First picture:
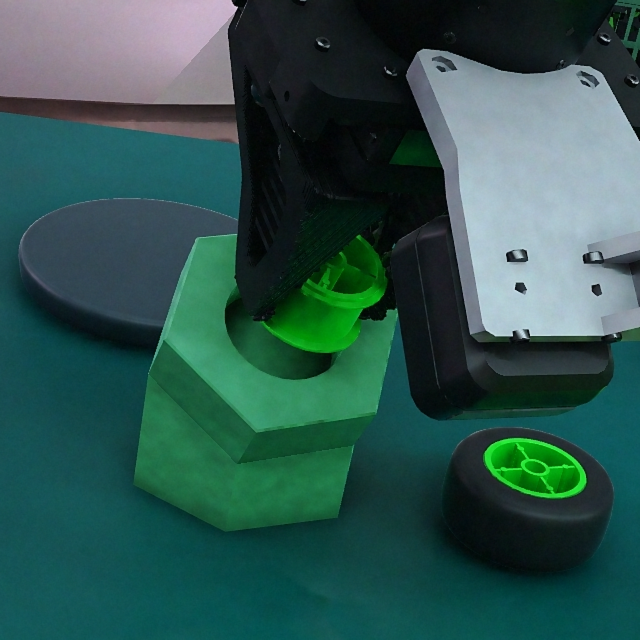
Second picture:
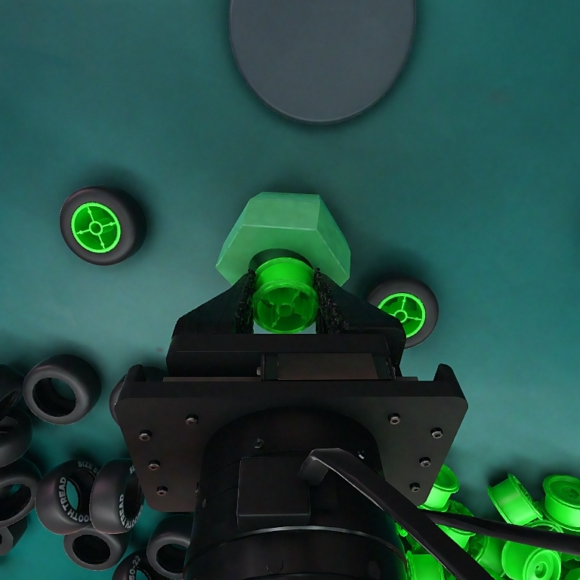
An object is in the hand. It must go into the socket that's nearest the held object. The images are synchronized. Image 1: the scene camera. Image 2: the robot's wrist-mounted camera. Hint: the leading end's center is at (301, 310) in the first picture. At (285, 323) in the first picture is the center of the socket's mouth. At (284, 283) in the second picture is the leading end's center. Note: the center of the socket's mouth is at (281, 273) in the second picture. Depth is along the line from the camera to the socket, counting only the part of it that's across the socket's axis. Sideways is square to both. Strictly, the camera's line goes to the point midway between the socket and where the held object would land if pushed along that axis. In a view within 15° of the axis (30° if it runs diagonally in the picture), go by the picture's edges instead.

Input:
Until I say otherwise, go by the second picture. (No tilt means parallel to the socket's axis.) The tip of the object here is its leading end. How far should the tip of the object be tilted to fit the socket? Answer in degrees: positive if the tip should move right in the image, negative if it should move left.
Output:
+7.7°

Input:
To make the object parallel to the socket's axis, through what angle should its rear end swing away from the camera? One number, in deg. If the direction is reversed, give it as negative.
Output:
12.4
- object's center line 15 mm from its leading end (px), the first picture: (322, 273)
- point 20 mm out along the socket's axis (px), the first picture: (306, 287)
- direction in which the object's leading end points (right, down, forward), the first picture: [-0.39, 0.66, 0.64]
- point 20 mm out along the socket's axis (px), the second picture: (275, 301)
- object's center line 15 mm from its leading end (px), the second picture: (285, 301)
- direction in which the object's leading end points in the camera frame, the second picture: [-0.04, -0.60, 0.80]
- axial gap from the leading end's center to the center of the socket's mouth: 7.3 mm
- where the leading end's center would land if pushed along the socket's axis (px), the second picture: (286, 273)
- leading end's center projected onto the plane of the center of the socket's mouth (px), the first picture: (294, 322)

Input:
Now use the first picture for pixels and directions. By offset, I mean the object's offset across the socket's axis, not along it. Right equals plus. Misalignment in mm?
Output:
1.9 mm

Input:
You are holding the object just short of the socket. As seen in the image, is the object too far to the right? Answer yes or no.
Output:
Yes
